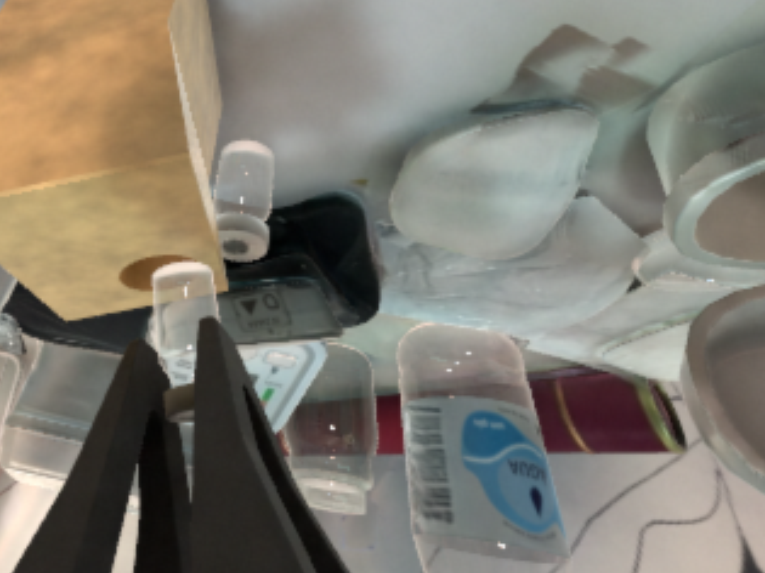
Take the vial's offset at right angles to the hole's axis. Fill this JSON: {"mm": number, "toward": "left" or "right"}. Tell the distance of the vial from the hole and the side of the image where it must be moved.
{"mm": 5.7, "toward": "left"}

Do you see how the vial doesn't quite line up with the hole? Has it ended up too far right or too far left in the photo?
It's ended up too far right.

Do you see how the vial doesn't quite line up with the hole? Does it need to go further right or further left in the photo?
It needs to go further left.
